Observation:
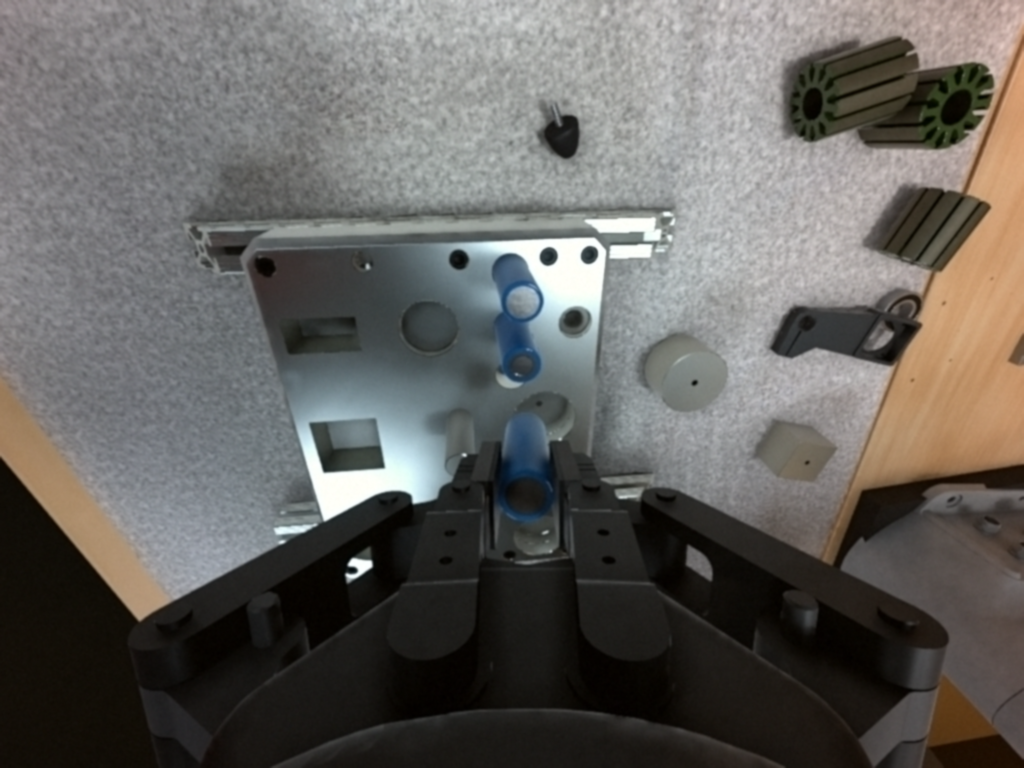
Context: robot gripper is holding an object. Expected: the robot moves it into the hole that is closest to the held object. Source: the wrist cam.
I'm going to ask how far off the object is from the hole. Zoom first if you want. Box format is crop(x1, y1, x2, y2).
crop(390, 280, 690, 580)
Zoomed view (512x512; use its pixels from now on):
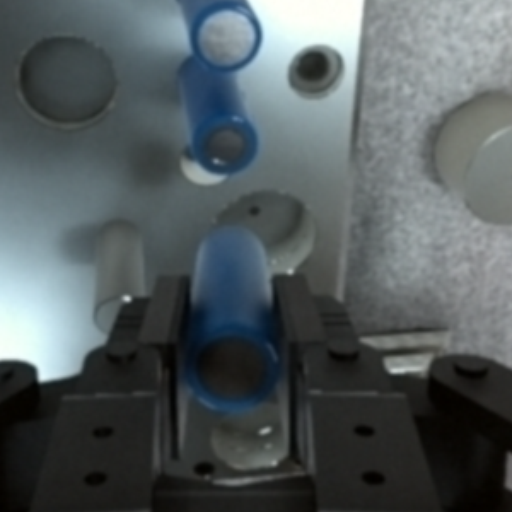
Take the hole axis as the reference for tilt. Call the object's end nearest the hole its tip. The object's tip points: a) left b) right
b
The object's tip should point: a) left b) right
a
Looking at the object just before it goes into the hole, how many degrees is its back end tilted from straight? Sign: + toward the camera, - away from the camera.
+17°
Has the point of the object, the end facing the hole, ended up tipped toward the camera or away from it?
Away from it
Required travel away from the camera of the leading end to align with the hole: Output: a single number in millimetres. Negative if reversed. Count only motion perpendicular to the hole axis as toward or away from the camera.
1
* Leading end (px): (231, 257)
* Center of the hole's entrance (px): (208, 161)
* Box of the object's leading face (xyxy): [197, 225, 265, 289]
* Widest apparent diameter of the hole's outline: 55 px
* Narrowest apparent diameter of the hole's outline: 48 px
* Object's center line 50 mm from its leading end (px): (231, 338)
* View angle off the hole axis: 28°
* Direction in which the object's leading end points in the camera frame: [0.03, -0.22, 0.97]
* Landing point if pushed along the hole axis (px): (207, 159)
